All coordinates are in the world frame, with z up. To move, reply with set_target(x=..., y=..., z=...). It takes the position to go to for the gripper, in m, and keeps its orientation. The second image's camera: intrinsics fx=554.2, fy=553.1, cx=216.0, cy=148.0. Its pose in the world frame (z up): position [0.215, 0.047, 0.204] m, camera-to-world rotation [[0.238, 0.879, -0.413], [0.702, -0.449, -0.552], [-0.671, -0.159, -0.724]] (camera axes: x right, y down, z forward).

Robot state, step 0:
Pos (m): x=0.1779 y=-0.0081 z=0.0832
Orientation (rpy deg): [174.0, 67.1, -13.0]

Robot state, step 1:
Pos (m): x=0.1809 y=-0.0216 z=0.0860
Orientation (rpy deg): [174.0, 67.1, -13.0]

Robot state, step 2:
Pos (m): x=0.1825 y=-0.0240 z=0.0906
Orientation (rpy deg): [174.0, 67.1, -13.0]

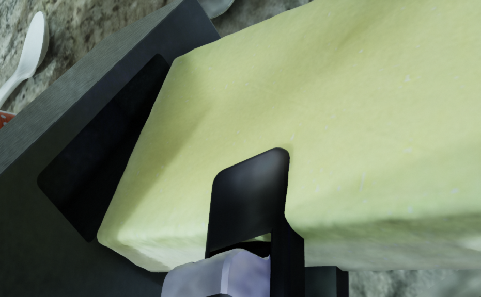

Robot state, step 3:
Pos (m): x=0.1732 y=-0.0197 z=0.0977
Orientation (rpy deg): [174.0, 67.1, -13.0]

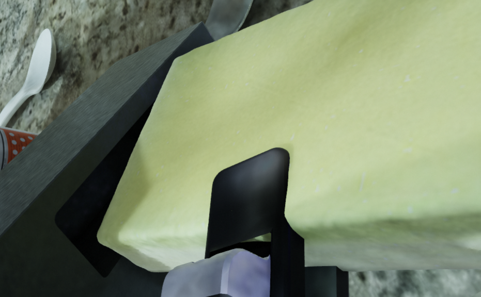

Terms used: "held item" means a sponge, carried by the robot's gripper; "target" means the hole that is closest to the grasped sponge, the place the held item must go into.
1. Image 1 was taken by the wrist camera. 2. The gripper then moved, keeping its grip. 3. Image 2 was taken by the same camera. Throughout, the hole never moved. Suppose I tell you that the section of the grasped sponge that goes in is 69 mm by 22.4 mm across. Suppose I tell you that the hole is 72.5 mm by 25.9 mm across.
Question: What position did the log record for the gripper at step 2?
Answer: x=0.1825 y=-0.0240 z=0.0906

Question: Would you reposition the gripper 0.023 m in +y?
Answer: set_target(x=0.1732, y=0.0033, z=0.0977)
